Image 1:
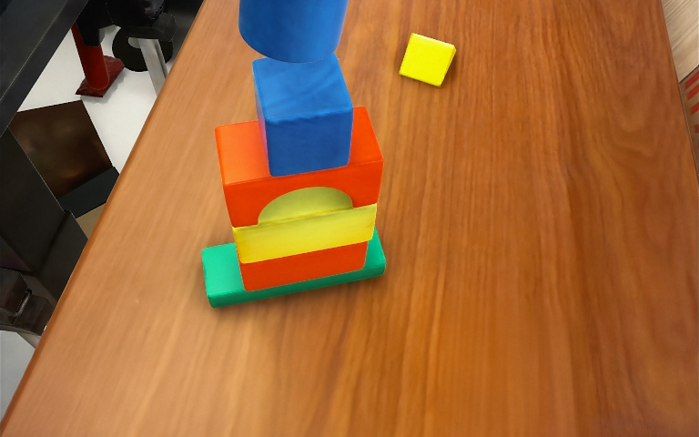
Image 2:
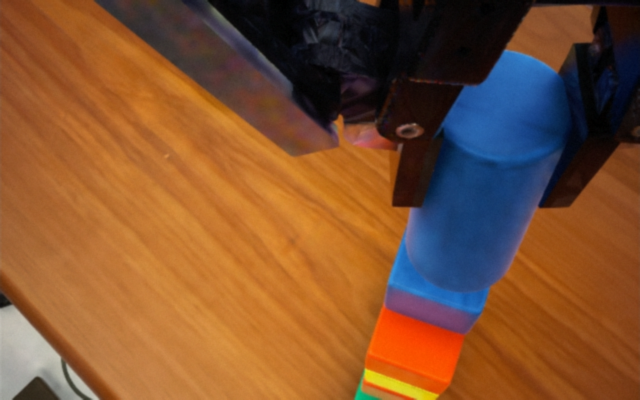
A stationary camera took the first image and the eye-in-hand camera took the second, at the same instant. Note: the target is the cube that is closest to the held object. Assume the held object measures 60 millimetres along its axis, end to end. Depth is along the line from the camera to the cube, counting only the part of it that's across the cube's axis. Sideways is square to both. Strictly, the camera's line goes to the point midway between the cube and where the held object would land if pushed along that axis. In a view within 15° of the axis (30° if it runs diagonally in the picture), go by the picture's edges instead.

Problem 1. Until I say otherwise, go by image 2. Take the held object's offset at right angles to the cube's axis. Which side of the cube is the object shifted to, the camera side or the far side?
The camera side, 3 mm.
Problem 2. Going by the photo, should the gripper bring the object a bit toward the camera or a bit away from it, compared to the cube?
A bit away from the camera, 3 mm.
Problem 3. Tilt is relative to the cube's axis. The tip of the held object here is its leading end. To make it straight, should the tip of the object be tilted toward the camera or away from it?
The tip should be tilted 9° away from the camera.
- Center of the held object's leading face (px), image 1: x=289, y=32
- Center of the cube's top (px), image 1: x=301, y=82
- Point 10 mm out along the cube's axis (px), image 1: x=300, y=58
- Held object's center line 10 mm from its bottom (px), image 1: x=293, y=2
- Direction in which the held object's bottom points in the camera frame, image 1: [-0.19, 0.60, 0.78]
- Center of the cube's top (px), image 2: x=447, y=255
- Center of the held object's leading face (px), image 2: x=459, y=243
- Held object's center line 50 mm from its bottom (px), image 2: x=493, y=134
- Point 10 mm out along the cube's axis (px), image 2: x=452, y=245
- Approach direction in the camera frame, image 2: [0.04, 0.38, 0.92]
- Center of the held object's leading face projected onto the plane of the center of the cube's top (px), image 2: x=449, y=267
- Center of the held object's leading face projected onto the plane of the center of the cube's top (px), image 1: x=292, y=86
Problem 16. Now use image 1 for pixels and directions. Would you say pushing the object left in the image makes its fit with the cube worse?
Yes
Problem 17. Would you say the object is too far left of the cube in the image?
Yes
